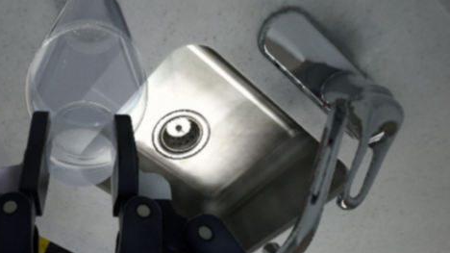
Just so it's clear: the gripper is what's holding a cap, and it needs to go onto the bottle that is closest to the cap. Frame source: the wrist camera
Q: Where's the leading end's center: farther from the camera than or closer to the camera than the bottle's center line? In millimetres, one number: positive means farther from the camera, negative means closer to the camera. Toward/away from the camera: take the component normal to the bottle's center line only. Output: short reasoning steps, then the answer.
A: Leading end at (82, 134), bottle at (83, 136)
Gap along the axis ≈ 0.9 mm
Pushed straight on, it lands at (82, 133)
Its miss has a component of 3.3 px closer to the camera
Scale that way ≈ 1.92 px/mm
Offset = 3.3 / 1.92 = 1.7 mm
Answer: -1.7
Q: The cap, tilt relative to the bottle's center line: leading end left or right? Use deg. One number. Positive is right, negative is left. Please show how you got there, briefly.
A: Leading end at (82, 134)
10 mm back along its center line: (81, 147)
If it were straight, that would be at (81, 147)
The difference has a component of 0.4 px right
At about 2.43 px/mm, that's 0.4 / 2.43 = 0.2 mm
Its rear end leans asin(0.2 / 10) = 1° that way, so its leading end points left
Answer: -1
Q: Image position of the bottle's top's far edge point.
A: (81, 166)
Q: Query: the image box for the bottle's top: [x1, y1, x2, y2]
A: [46, 103, 120, 166]
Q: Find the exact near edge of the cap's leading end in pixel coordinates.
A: (84, 104)
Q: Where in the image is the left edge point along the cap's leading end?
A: (48, 132)
